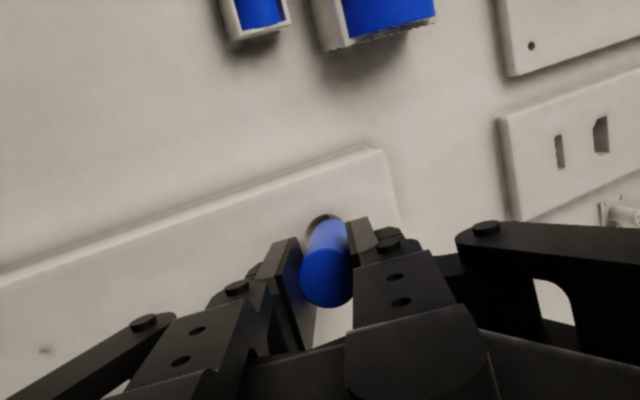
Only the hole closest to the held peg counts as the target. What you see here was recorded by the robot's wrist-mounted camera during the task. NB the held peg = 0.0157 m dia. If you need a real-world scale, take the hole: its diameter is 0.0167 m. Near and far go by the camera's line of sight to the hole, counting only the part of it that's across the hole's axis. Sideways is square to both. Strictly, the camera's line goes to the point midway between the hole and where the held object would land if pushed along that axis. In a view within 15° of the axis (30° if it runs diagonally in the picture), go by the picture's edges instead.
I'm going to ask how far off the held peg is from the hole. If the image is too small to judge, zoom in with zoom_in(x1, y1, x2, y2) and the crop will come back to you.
zoom_in(220, 110, 470, 360)
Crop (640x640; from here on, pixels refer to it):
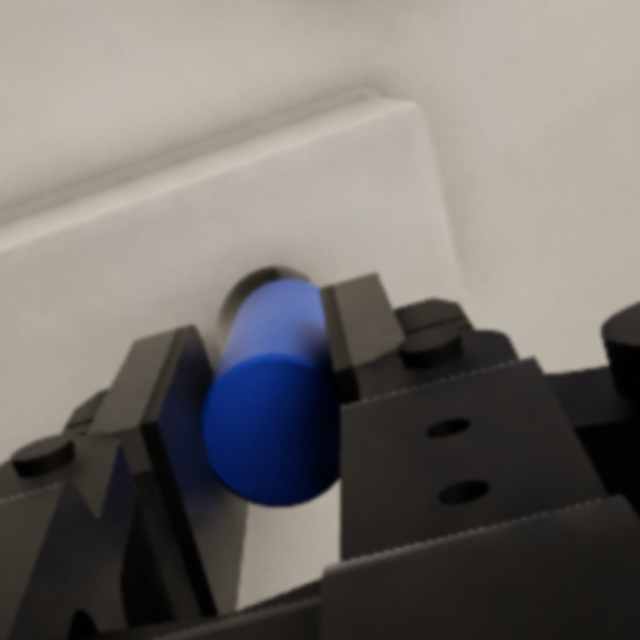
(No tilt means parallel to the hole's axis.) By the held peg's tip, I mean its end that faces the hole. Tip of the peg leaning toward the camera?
No
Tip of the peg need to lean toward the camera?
Yes
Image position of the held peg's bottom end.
(290, 335)
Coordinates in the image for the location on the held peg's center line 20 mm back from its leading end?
(285, 367)
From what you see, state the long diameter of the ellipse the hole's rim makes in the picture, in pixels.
119
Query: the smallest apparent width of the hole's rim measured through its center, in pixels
103
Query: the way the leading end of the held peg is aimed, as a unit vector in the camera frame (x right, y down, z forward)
[0.05, -0.12, 0.99]
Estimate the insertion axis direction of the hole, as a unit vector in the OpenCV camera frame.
[-0.40, -0.17, 0.90]
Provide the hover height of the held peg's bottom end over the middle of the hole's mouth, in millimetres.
6.4
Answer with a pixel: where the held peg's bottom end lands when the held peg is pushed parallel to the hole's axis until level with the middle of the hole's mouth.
(270, 324)
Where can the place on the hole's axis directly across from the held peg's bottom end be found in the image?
(291, 336)
